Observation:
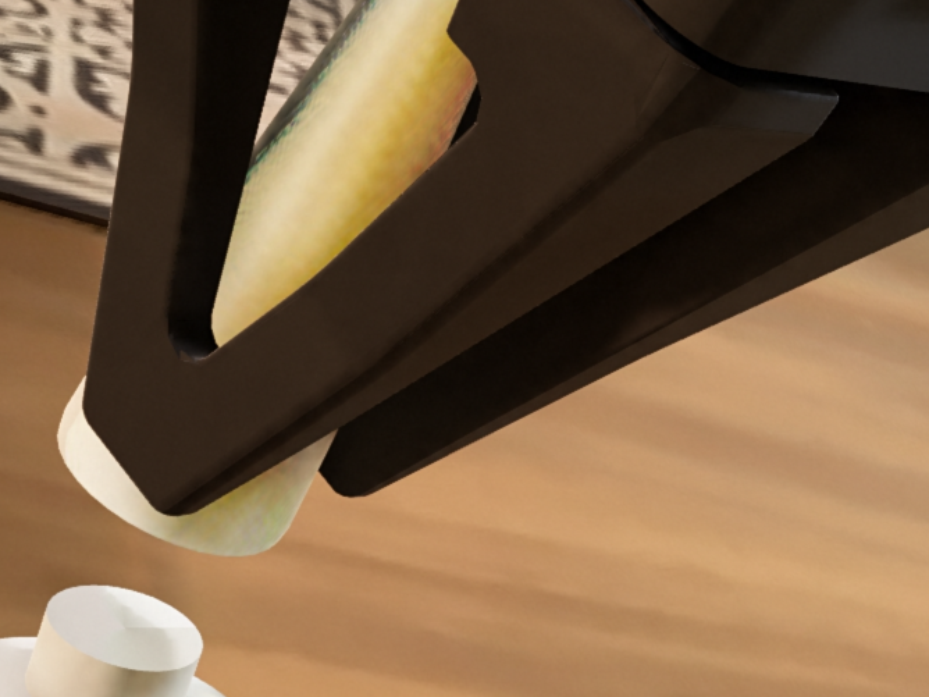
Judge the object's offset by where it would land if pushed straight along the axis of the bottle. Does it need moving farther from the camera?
No.
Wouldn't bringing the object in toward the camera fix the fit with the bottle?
Yes
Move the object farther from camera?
No
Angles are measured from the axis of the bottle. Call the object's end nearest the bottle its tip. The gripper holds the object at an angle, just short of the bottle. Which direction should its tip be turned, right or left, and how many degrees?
Right, 9 degrees
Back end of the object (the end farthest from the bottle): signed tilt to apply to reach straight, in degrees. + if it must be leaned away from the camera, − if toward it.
4°
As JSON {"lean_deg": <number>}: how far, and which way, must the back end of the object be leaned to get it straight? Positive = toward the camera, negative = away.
{"lean_deg": -4}
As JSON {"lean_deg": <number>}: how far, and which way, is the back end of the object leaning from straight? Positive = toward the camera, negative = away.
{"lean_deg": 4}
